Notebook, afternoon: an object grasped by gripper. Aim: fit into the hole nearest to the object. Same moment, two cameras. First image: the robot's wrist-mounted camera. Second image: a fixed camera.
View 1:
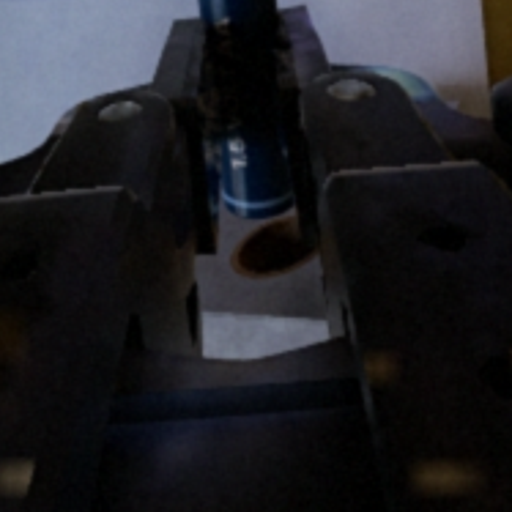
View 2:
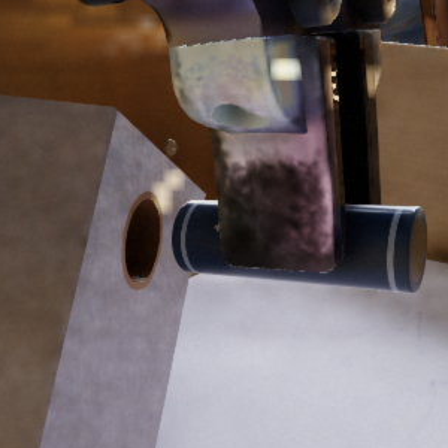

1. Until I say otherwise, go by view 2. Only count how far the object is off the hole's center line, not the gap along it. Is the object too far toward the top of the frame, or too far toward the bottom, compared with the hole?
Too far toward the top

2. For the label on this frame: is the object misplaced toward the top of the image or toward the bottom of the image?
Top

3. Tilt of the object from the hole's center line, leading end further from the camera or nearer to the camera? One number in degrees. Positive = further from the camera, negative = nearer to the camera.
15.5

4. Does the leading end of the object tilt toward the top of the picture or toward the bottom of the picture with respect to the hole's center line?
Down

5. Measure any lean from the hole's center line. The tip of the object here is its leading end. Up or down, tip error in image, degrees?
Down 3.2°
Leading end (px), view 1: (260, 202)
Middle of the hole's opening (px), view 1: (279, 243)
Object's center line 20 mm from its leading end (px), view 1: (247, 101)
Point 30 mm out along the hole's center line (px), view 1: (225, 93)
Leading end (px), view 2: (187, 236)
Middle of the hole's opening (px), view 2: (143, 241)
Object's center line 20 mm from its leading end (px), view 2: (275, 242)
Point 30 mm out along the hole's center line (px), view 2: (286, 261)
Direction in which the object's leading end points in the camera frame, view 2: [-0.91, -0.05, 0.42]
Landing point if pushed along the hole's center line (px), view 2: (144, 230)
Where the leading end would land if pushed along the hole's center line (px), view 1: (278, 250)
